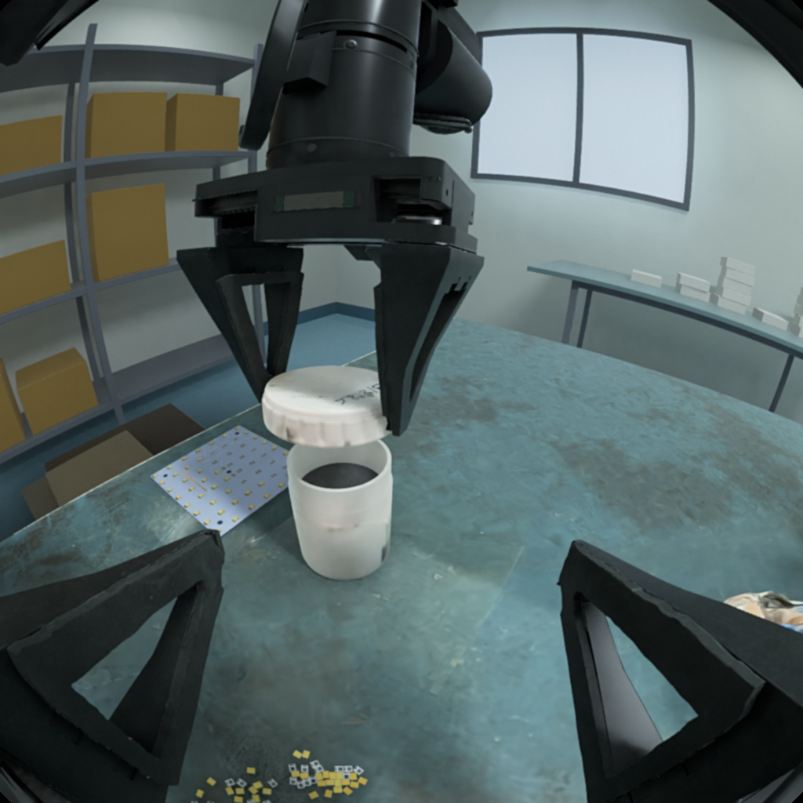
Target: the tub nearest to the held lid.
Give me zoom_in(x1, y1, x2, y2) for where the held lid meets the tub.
zoom_in(190, 330, 390, 530)
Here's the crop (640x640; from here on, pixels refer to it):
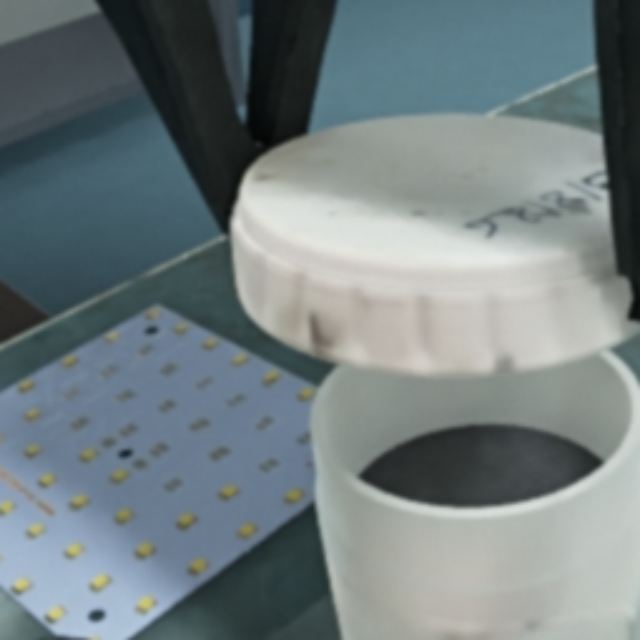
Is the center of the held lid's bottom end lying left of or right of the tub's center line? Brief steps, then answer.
Lower end at x=455, y=276, tub at x=476, y=406
Gap along the axis ≈ 26.2 mm
Pushed straight on, it lands at x=464, y=422
Its miss has a component of 13.5 px left
Scale that way ≈ 6.38 px/mm
Offset = 13.5 / 6.38 = 2.1 mm
Answer: Left
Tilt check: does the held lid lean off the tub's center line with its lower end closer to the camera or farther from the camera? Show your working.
If it were straight, the held lid would be seen about 60° from end-on
It's seen about 66° from end-on
Its upper end leans 66 - 60 = 6° farther from the camera, so its lower end points closer to the camera
Answer: Closer
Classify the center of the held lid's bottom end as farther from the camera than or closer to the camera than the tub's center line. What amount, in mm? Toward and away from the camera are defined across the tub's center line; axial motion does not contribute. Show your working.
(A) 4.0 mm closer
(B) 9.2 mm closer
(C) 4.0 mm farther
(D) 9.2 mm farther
Lower end at x=455, y=276, tub at x=476, y=406
Gap along the axis ≈ 26.2 mm
Pushed straight on, it lands at x=464, y=422
Its miss has a component of 15.3 px closer to the camera
Scale that way ≈ 3.8 px/mm
Offset = 15.3 / 3.8 = 4.0 mm
Answer: A
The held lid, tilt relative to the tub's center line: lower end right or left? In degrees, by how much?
Left, 3 degrees
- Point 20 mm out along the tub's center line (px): x=470, y=298
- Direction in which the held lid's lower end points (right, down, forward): [-0.06, 0.93, 0.37]
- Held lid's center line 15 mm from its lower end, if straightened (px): x=450, y=182
